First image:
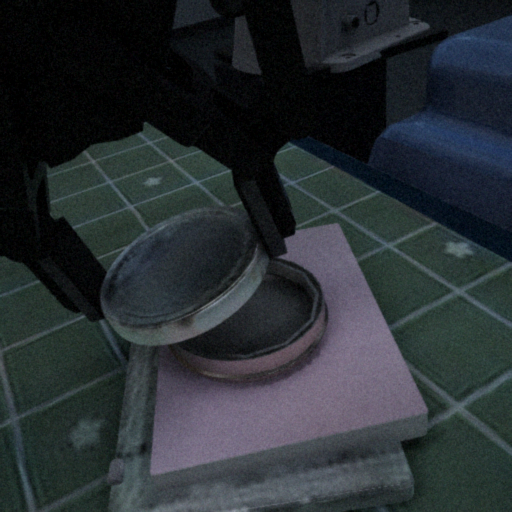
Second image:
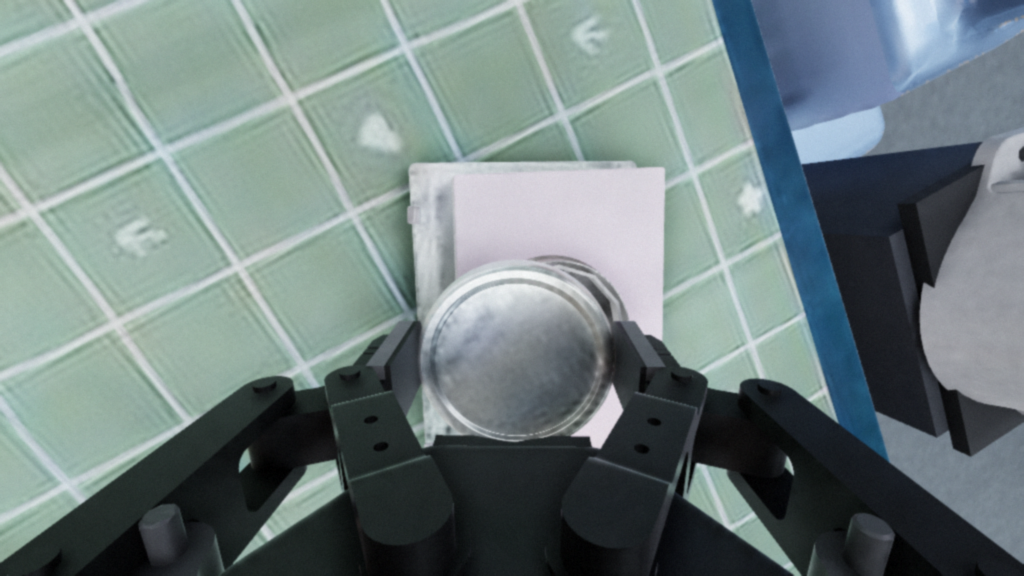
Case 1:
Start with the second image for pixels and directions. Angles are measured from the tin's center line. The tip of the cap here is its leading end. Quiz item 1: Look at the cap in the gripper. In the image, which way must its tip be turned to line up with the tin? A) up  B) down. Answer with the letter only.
B
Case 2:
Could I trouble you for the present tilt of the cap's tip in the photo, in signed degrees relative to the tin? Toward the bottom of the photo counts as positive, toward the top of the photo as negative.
-3.3°
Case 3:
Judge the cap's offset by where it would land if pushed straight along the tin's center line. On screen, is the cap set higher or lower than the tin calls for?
higher
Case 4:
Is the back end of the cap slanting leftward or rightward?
It slants leftward.
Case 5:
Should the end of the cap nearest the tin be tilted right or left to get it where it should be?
left
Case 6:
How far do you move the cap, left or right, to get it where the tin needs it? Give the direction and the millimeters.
19.3 mm right
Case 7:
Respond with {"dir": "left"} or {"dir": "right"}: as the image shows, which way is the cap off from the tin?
{"dir": "left"}
